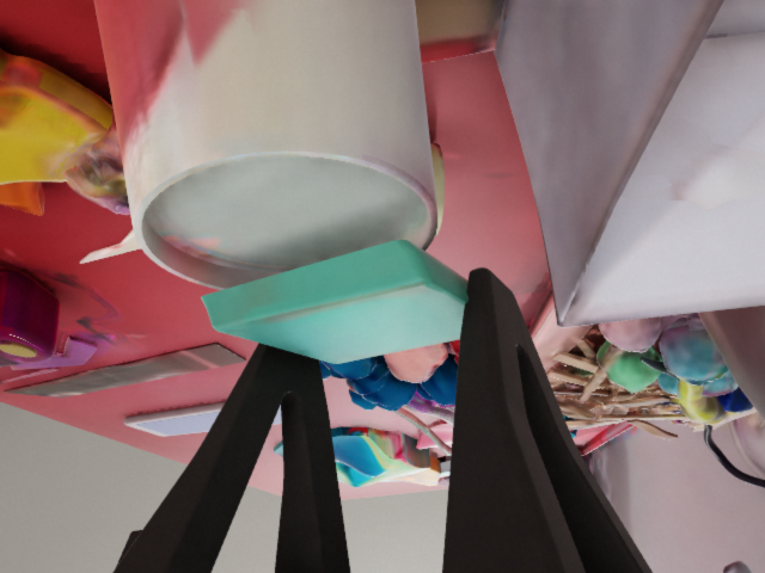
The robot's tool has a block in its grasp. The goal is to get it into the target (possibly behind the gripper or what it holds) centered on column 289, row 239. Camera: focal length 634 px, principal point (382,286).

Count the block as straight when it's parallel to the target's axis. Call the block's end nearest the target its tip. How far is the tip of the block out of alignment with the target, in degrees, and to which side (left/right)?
2 degrees, right
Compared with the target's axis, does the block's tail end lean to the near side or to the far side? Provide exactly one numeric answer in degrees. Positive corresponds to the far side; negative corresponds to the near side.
1
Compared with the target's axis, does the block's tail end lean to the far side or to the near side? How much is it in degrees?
far side, 1°
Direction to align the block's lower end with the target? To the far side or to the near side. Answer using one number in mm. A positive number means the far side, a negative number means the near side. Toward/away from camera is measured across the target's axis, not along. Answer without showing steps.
-19.2
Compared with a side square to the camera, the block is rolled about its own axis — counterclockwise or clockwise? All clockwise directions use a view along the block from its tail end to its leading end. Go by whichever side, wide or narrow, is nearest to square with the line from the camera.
counterclockwise
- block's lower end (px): (352,294)
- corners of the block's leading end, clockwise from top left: (197,294), (399,227), (495,294), (321,338)
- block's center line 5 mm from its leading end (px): (353,317)
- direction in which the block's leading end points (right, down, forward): [-0.06, -0.93, 0.37]
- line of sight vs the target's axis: 63°
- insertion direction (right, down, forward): [-0.10, -0.92, 0.38]
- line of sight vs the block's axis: 69°
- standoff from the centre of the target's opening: 3.7 mm
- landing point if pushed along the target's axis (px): (350,278)
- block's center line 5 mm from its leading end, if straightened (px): (353,317)
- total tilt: 2°
